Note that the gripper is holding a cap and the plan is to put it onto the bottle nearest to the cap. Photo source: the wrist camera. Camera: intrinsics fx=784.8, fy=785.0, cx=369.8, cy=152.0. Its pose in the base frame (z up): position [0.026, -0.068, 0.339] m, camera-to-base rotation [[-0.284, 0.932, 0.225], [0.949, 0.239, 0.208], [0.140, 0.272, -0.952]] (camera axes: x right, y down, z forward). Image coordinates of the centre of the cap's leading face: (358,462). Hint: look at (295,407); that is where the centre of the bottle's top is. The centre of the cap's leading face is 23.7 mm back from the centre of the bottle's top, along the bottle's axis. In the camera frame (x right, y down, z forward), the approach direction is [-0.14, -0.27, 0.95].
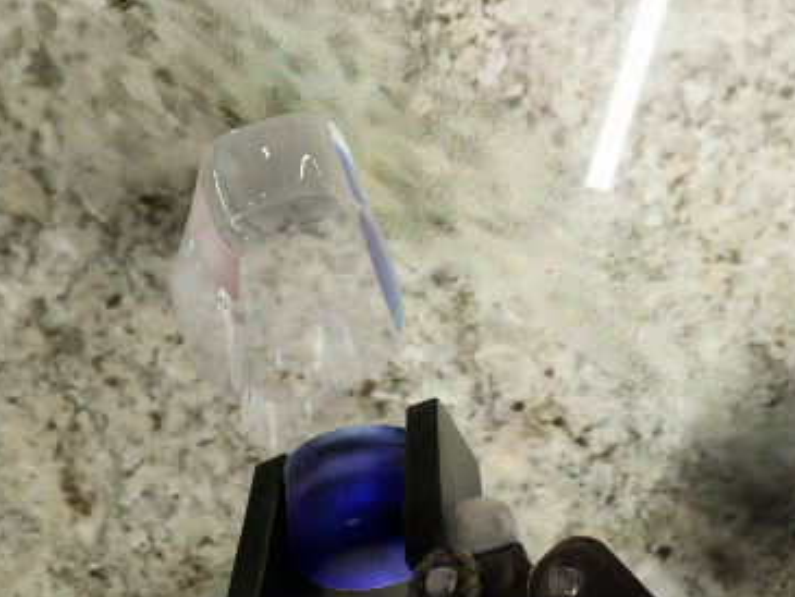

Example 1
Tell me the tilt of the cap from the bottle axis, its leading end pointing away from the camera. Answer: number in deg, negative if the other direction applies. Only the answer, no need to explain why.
-25
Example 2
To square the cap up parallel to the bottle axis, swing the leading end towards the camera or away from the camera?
away
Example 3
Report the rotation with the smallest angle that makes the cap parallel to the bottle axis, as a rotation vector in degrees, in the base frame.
[7, -25, 0]
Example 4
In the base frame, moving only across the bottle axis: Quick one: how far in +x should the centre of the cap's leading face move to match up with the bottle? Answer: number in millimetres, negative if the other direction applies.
+5
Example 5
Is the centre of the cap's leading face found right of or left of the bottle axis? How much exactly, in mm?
12 mm right
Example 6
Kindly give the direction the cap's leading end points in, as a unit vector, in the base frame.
[-0.41, -0.12, -0.90]
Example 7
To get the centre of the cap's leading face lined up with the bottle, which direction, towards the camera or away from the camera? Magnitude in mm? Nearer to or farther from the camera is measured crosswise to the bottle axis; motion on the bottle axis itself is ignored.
0 mm
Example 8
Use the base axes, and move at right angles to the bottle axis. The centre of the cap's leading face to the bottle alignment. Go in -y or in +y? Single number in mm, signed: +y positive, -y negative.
-11
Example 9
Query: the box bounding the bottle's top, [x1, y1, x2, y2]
[240, 359, 348, 454]
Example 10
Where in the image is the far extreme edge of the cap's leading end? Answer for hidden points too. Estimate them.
(362,495)
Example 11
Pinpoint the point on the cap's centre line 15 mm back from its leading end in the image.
(367,536)
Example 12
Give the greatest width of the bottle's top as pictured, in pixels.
109
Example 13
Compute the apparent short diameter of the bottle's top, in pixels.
93
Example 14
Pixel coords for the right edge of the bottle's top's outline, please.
(348,398)
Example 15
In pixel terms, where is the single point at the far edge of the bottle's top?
(302,453)
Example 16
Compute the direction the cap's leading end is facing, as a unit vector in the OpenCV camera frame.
[-0.12, -0.66, 0.74]
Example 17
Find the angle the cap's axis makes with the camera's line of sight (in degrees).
63
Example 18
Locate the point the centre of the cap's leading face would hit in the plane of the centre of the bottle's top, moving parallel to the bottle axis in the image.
(345,397)
